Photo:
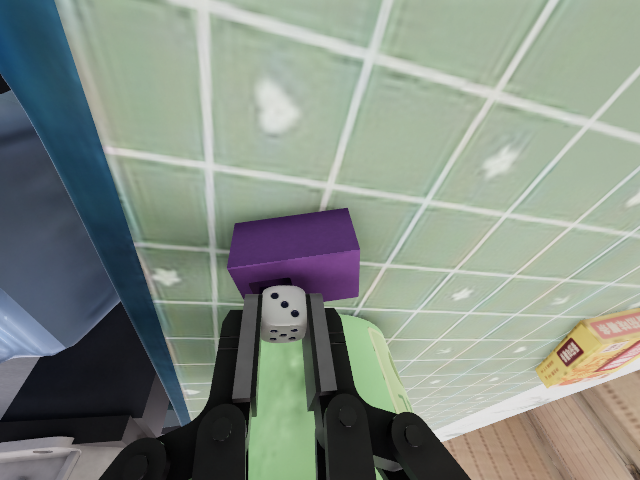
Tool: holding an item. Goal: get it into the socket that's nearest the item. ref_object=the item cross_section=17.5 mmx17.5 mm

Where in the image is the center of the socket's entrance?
[273, 292]

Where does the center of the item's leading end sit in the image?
[283, 295]

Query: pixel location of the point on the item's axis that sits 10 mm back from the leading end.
[283, 317]

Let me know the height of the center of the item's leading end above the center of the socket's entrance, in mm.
5

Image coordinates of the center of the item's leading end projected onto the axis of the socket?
[273, 301]

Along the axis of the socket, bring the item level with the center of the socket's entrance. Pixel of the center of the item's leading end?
[282, 286]

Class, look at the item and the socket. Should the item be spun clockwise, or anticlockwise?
anticlockwise

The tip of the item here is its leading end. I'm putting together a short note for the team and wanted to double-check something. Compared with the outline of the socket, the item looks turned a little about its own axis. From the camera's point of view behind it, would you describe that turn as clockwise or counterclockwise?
Clockwise

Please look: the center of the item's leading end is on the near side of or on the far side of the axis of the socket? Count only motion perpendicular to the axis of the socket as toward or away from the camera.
near side

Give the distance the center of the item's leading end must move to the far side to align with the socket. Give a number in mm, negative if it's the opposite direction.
4

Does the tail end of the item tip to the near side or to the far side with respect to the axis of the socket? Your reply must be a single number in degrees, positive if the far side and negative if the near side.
4.4

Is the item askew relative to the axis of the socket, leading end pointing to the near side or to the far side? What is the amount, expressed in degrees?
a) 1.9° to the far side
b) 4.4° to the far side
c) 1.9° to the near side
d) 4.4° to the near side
d

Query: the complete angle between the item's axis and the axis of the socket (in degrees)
4.4
